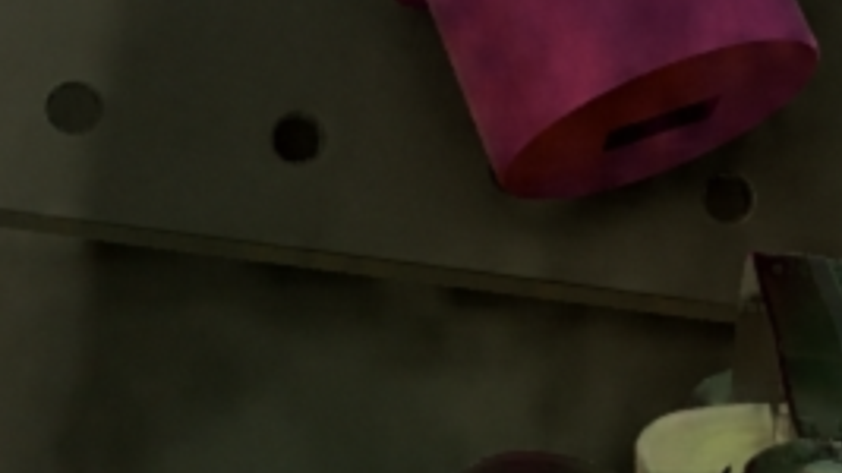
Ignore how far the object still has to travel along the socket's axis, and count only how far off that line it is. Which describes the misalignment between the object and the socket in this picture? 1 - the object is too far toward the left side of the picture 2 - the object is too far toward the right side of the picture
1
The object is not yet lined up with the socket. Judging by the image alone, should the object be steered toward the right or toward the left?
Toward the right
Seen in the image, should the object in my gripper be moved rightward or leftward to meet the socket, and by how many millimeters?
Rightward, 4.8 mm
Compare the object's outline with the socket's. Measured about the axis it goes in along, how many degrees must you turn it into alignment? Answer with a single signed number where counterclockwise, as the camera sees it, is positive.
+7.3 degrees
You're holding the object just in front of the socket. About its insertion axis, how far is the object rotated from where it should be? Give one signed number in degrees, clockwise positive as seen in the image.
+7.3°
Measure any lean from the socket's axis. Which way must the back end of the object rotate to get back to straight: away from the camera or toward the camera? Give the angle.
Away from the camera, 14.5°
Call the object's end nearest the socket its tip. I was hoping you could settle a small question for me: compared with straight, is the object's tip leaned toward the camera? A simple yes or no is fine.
No
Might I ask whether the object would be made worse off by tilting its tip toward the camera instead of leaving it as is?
No
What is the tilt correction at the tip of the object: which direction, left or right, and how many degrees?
Right, 9.3°
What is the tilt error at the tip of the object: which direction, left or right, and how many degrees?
Left, 9.3°
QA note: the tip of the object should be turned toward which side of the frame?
Right
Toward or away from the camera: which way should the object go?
Away from the camera
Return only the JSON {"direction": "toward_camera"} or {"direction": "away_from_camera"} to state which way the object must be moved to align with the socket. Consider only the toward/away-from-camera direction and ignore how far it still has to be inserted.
{"direction": "away_from_camera"}
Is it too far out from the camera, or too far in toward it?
Too far in toward the camera, 2.2 mm.
